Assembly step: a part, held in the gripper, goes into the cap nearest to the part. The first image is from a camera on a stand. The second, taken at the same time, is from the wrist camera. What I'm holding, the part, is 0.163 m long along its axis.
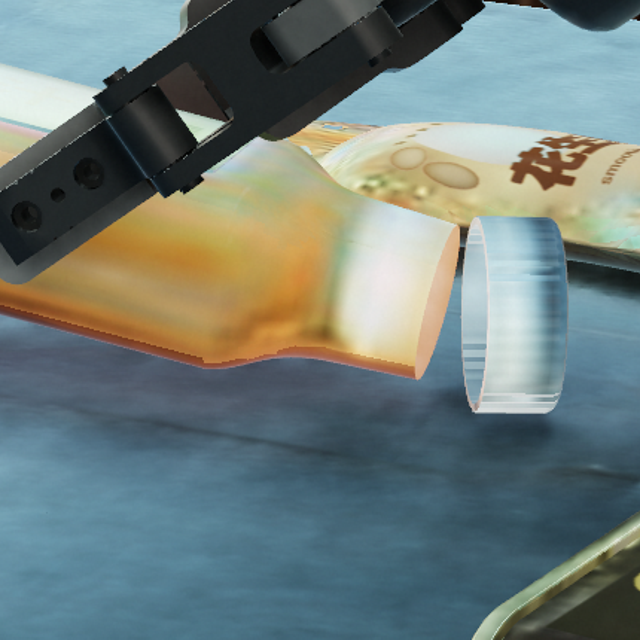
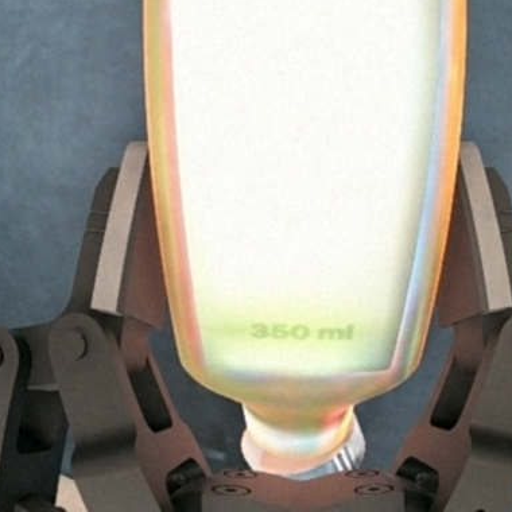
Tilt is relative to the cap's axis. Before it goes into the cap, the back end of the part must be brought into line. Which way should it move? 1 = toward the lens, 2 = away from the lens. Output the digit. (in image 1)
1
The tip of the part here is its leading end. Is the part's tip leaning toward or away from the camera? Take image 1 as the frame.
It's leaning toward the camera.
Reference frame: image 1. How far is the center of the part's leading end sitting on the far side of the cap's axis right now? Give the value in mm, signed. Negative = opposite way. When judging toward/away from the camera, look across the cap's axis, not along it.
2.1
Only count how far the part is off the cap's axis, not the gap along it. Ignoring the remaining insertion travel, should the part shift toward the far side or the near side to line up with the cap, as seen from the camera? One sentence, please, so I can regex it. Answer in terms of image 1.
It should shift toward the near side.
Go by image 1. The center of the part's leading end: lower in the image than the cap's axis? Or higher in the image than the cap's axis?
Higher
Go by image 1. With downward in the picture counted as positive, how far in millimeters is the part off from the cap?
-2.3 mm
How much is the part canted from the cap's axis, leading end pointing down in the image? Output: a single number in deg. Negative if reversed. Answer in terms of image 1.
14
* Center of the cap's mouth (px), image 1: x=474, y=314
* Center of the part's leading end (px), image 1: x=437, y=302
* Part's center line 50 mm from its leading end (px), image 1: x=206, y=242
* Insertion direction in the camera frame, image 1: [0.99, 0.01, 0.13]
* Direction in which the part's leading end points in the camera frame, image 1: [0.96, 0.25, -0.14]
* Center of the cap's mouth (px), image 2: x=296, y=430
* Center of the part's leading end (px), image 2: x=297, y=418
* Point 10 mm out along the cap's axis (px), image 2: x=287, y=412
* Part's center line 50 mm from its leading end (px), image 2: x=300, y=307
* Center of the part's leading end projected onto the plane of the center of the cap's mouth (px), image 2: x=304, y=432
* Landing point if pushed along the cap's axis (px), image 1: x=473, y=302
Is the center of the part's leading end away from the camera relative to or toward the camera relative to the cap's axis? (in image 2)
Toward
